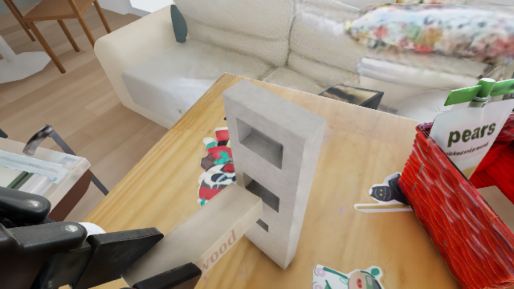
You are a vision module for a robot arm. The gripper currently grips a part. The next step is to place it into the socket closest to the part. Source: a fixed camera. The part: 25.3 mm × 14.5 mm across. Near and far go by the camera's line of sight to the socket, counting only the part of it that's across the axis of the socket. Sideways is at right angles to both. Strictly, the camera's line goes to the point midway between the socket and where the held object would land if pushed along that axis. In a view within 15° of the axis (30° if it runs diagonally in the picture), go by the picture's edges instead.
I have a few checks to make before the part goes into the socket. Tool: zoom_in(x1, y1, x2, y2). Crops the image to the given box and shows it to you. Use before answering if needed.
zoom_in(130, 109, 310, 289)
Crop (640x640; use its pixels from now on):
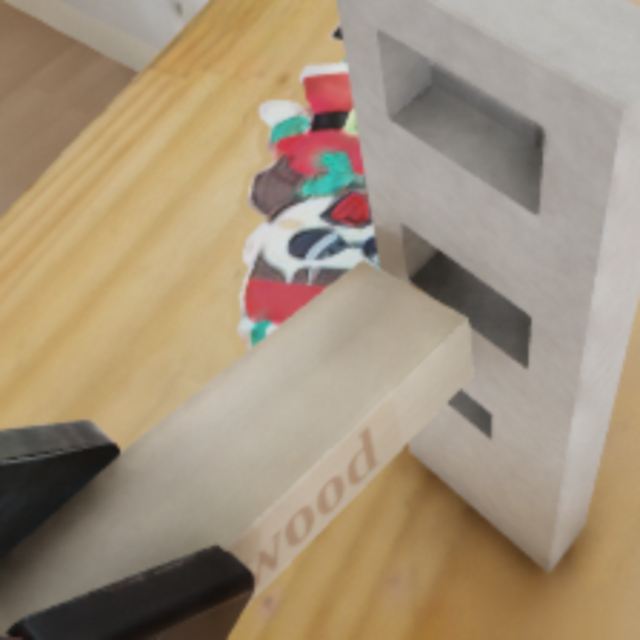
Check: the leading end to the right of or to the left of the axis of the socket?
left
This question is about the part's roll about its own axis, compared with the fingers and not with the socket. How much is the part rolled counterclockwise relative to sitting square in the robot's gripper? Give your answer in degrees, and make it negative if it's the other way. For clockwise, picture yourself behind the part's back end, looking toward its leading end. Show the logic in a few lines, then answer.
Across its leading end, its midline runs from (367, 286) to (472, 347)
Square in the fingers, that would run from (366, 277) to (472, 356)
So it's rolled about 11° counterclockwise
Answer: +11
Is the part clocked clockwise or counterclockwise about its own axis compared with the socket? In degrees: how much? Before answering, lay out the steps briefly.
Across its leading end, its midline runs from (367, 286) to (472, 347)
Matched to the socket, that would run from (366, 277) to (472, 356)
So it's rolled about 11° counterclockwise
Answer: 11° counterclockwise
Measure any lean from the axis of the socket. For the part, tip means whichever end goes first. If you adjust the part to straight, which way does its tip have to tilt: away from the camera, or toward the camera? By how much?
Toward the camera, 9 degrees
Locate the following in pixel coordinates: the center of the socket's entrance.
(464, 296)
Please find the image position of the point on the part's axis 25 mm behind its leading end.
(315, 407)
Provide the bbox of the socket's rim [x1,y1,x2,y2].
[400, 221, 531, 370]
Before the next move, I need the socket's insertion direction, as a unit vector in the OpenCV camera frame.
[0.66, -0.57, 0.49]
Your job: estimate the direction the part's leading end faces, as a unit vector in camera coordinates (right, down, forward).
[0.64, -0.47, 0.61]
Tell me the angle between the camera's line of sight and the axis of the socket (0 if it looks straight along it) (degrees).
68
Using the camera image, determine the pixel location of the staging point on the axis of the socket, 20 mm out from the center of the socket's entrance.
(387, 374)
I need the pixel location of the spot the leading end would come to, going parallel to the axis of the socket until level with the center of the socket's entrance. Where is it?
(449, 284)
